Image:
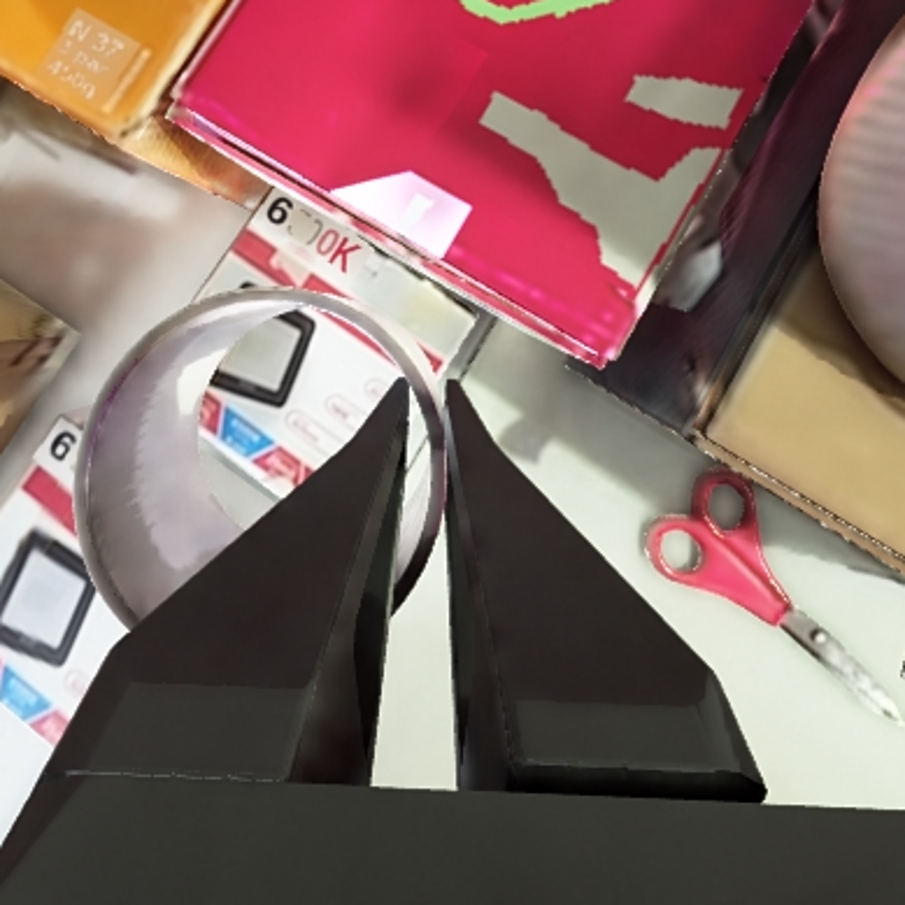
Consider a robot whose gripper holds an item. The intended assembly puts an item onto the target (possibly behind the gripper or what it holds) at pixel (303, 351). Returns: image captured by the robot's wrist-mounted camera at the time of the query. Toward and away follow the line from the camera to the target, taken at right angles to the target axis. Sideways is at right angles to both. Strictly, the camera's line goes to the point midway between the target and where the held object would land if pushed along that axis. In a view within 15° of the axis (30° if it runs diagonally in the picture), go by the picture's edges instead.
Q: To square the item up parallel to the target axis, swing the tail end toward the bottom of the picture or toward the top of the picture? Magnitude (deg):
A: 1 deg down
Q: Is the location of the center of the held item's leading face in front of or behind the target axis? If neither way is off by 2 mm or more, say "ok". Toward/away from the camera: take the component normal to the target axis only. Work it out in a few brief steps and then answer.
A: Leading end at [316, 423], target at [303, 351]
Gap along the axis ≈ 42.5 mm
Pushed straight on, it lands at [347, 395]
Its miss has a component of 19.1 px toward the viewer
Scale that way ≈ 2.44 px/mm
Offset = 19.1 / 2.44 = 7.8 mm
So: In front
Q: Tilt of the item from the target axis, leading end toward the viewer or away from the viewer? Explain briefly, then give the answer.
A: If it were straight, the item would be seen about 22° from end-on
It's seen about 19° from end-on
Its tail end leans 22 - 19 = 3° toward the viewer, so its leading end points away from the viewer
So: Away
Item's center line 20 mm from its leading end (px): [295, 441]
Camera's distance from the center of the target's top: 19.1 cm
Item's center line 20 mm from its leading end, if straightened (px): [293, 444]
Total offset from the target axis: 25.8 mm
